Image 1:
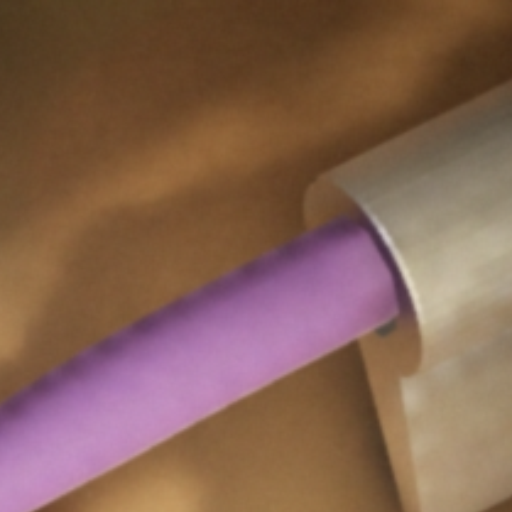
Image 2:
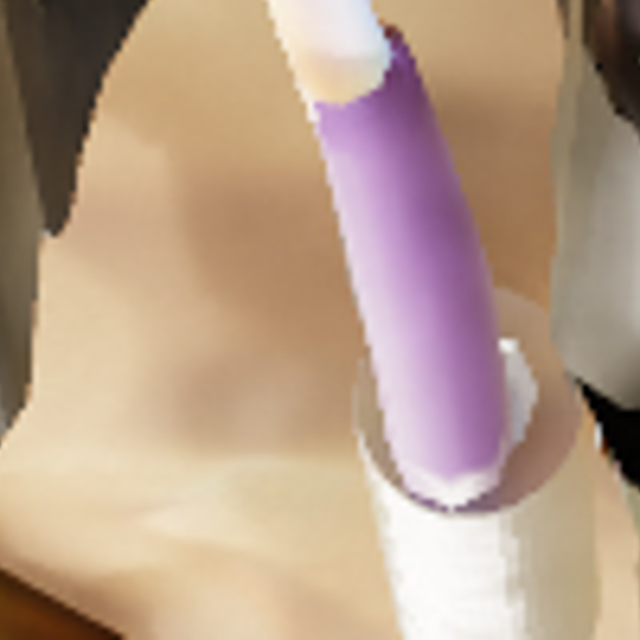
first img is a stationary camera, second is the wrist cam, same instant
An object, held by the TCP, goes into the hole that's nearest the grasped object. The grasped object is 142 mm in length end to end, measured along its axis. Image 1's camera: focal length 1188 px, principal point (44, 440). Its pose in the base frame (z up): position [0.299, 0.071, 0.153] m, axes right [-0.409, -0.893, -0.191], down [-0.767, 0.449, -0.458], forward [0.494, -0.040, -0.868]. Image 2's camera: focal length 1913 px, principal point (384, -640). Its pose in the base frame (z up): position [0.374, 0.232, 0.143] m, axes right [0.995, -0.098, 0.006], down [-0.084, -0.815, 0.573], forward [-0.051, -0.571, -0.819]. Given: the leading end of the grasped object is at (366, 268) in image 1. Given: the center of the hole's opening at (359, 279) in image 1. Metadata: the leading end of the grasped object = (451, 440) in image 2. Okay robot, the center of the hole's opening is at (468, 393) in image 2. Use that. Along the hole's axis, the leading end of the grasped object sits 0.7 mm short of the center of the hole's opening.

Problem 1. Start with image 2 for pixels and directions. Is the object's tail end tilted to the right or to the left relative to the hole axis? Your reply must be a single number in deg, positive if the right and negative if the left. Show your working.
Leading end at (451, 440)
50 mm back along its center line: (403, 158)
If it were straight, that would be at (406, 163)
The difference has a component of 2.6 px to the left
At about 11.27 px/mm, that's 2.6 / 11.27 = 0.2 mm
Its tail end leans asin(0.2 / 50) = 0° that way
Answer: 0

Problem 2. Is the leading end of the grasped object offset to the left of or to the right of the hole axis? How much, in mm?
2.6 mm left

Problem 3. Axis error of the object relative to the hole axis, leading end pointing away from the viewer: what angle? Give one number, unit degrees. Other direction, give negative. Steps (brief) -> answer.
Leading end at (451, 440)
50 mm back along its center line: (403, 158)
If it were straight, that would be at (406, 163)
The difference has a component of 5.4 px away from the viewer
At about 10.27 px/mm, that's 5.4 / 10.27 = 0.5 mm
Its tail end leans asin(0.5 / 50) = 1° that way, so its leading end points toward the viewer
Answer: -1

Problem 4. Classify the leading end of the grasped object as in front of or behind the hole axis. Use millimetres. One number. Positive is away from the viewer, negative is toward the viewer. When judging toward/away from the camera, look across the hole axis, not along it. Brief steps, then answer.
Image 2: leading end at (451, 440), hole at (468, 393)
Image 1: leading end at (366, 268), hole at (359, 279)
Let g be the gap along the axis, d the offset away from image 2's camera, and s the offset to the right in image 2
s ≈ -2.6 mm
In image 2 it looks -4.0 mm out along the axis: 0.45 g + 0.89 d + 0.01 s = -4.0
In image 1 it looks -1.1 mm out along the axis: 0.95 g + 0.26 d + 0.19 s = -1.1
Solving: g = 0.7 mm, d = -4.8 mm
Answer: -4.8

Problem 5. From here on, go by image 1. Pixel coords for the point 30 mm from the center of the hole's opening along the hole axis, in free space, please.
(119, 400)

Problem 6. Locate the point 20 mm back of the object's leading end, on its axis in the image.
(200, 353)

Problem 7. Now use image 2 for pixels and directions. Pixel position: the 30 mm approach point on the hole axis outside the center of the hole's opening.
(446, 236)

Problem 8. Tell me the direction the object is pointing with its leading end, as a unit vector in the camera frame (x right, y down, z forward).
[0.10, 0.82, 0.56]

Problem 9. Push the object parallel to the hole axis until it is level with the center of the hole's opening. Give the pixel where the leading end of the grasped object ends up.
(451, 443)

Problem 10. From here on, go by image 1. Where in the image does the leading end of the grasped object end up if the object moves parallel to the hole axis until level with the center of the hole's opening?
(371, 265)

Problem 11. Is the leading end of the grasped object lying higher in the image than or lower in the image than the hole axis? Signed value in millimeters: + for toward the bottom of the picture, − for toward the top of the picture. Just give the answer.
-0.8

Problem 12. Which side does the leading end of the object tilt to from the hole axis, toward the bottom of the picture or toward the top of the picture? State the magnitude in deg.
1° up
